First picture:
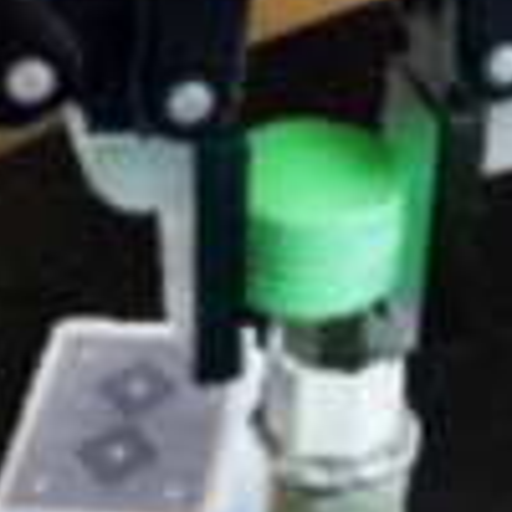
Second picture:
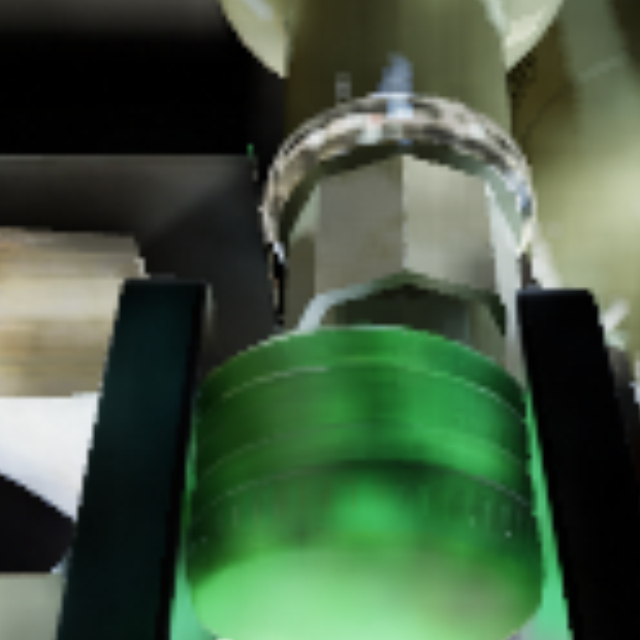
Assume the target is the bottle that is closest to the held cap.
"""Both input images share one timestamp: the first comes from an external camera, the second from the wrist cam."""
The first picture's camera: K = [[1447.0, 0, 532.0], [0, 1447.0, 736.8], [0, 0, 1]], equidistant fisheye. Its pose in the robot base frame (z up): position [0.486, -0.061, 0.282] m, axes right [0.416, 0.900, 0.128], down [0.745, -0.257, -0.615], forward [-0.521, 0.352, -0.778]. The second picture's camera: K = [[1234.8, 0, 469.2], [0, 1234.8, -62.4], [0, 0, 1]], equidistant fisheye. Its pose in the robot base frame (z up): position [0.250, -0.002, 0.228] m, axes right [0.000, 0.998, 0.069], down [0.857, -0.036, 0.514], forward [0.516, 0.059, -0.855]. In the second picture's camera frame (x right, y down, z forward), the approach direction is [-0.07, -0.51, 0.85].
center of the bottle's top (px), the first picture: [337, 336]
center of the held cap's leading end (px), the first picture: [304, 267]
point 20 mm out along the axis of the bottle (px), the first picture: [344, 216]
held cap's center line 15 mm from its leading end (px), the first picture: [310, 178]
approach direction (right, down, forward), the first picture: [-0.13, 0.62, 0.78]
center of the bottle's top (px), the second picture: [407, 354]
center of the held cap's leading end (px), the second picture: [361, 410]
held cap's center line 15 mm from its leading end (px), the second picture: [363, 588]
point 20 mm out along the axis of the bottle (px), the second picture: [416, 557]
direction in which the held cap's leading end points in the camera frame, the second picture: [-0.06, -0.59, 0.81]
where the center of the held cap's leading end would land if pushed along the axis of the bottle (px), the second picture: [360, 318]
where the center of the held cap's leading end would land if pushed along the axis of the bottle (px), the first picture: [302, 322]

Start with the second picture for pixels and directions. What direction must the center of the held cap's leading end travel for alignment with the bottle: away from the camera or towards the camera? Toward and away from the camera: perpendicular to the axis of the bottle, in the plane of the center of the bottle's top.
away

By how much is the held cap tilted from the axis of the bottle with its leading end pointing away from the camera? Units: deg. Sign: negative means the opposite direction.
-5

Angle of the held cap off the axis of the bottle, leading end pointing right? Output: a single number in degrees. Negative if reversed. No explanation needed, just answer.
0

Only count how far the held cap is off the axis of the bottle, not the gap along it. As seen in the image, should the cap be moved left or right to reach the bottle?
Right

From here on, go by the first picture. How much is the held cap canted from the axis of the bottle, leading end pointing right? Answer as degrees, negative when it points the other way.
-1

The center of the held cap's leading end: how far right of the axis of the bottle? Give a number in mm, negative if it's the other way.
-5.0
